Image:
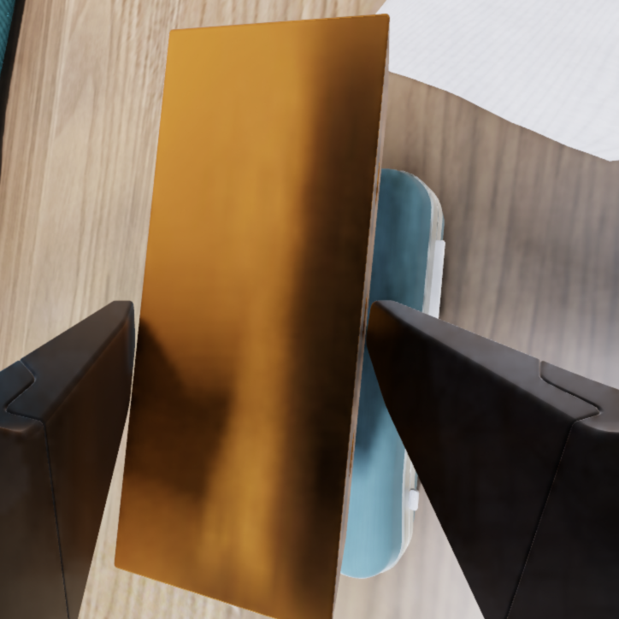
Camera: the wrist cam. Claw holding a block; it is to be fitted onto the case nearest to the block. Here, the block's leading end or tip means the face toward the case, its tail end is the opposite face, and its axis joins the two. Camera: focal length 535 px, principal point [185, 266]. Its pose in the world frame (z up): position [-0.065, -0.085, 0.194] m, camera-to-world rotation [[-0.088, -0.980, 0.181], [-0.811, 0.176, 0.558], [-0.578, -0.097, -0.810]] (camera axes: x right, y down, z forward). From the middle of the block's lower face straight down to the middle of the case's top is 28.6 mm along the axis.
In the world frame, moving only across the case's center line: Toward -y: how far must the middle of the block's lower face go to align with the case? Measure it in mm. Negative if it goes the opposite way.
-19.8
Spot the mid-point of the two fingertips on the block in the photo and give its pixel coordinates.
[239, 325]
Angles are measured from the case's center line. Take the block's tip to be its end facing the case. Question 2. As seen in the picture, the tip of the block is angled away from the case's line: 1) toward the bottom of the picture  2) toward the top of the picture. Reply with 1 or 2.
2
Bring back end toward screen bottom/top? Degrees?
Toward screen top, 3°
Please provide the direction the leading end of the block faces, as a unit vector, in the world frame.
[0.09, 0.25, -0.96]
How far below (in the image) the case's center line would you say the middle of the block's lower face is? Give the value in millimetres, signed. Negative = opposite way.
-12.6
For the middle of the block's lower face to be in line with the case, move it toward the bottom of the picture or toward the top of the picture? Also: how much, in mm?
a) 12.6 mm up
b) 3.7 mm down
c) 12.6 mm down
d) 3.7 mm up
c
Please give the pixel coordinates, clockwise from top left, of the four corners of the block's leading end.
[225, 98], [388, 94], [346, 538], [184, 496]
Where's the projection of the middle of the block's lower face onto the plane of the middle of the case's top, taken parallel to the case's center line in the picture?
[324, 308]
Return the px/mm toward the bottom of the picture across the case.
3.3
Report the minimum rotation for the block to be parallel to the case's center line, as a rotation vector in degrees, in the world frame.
[-14, 5, 0]
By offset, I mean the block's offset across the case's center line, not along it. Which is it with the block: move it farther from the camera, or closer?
Move it farther from the camera, 18.5 mm.
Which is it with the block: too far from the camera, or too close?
Too close to the camera, 18.5 mm.
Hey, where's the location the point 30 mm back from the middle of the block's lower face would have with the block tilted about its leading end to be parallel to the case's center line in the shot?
[217, 298]
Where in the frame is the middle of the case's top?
[267, 351]
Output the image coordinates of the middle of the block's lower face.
[281, 304]
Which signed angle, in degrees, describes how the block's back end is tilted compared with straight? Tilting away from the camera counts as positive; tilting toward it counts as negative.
-15°
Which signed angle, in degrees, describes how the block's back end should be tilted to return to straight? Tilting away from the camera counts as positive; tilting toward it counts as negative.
+15°
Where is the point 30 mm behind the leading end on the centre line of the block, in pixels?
[254, 306]
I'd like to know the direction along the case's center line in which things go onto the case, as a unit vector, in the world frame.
[0.00, 0.00, -1.00]
